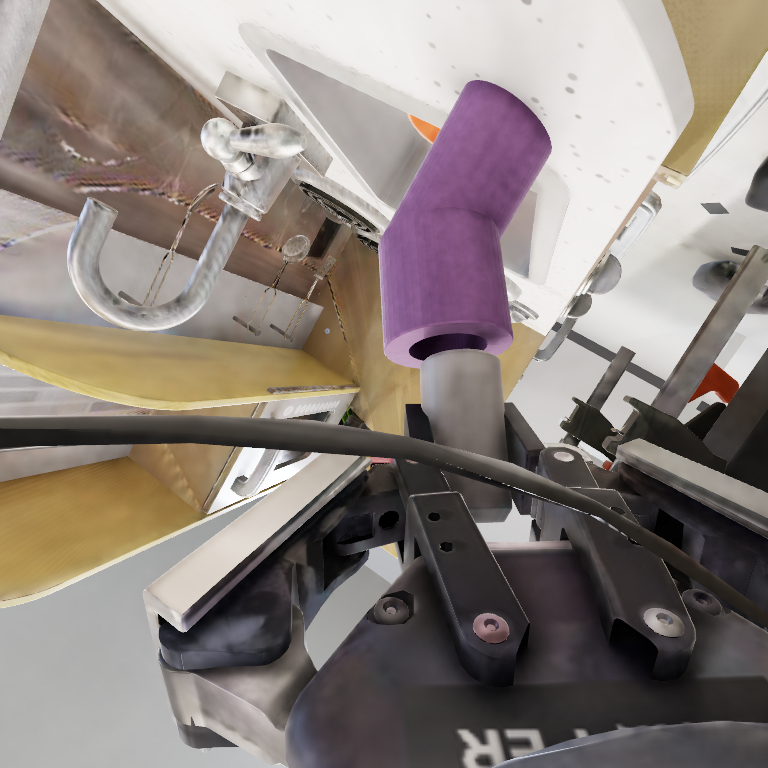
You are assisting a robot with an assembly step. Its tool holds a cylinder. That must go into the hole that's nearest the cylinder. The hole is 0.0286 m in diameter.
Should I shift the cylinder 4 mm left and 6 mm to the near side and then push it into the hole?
Not yet. That move goes the wrong way. Swing the cylinder's back end 2 degrees right, pivoting on its leading end. Move the cylinder 4 mm left and 6 mm to the far side. Then guide it straight in.
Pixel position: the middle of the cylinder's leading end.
(459, 360)
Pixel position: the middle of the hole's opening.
(447, 348)
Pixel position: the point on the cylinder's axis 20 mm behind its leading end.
(462, 416)
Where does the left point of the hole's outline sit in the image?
(409, 353)
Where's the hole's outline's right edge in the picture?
(487, 344)
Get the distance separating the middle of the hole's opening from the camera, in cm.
17.5 cm
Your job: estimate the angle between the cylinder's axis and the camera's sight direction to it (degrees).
72
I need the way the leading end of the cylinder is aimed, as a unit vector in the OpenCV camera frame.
[-0.01, -0.96, 0.26]
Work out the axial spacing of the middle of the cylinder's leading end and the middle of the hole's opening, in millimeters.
7
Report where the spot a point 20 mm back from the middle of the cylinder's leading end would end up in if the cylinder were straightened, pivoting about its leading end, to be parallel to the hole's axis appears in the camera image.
(465, 416)
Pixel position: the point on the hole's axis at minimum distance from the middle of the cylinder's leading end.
(449, 366)
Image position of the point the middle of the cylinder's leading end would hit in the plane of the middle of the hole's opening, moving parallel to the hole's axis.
(457, 342)
